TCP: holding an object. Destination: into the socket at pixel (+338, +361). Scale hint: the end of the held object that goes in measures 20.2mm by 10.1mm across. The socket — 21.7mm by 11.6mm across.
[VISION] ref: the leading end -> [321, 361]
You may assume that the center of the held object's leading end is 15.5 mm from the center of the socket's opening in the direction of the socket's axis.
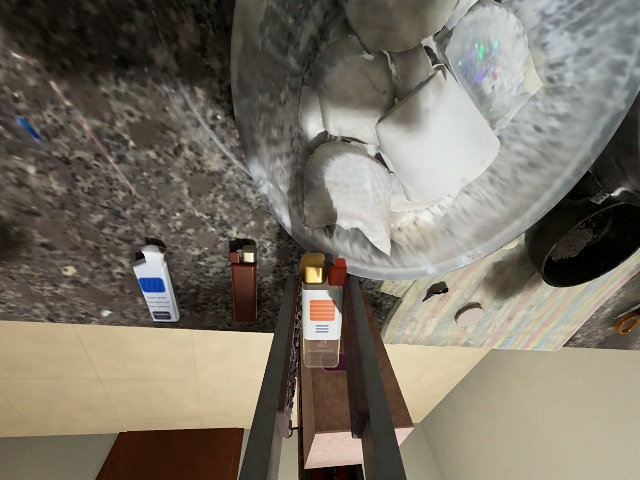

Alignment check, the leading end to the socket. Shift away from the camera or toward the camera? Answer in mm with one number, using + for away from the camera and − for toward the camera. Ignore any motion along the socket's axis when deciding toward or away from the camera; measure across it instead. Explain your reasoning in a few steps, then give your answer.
Leading end at [321, 361], socket at [338, 361]
Gap along the axis ≈ 15.5 mm
Pushed straight in, it lands at [317, 375]
Its miss has a component of 20.7 px toward the camera
Scale that way ≈ 1.49 px/mm
Offset = 20.7 / 1.49 = 13.9 mm
Final answer: +13.9
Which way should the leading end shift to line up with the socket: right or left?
right
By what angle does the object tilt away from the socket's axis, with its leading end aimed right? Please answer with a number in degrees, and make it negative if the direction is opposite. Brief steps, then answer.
Leading end at [321, 361]
50 mm back along its center line: [322, 296]
If it were straight, that would be at [336, 301]
The difference has a component of 15.1 px left
At about 2.07 px/mm, that's 15.1 / 2.07 = 7.3 mm
Its tail end leans asin(7.3 / 50) = 8° that way, so its leading end points right
Final answer: +8
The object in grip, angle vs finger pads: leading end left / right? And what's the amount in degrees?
0°
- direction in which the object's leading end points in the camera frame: [-0.01, 0.88, 0.47]
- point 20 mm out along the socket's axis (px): [344, 343]
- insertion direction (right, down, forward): [-0.14, 0.85, 0.51]
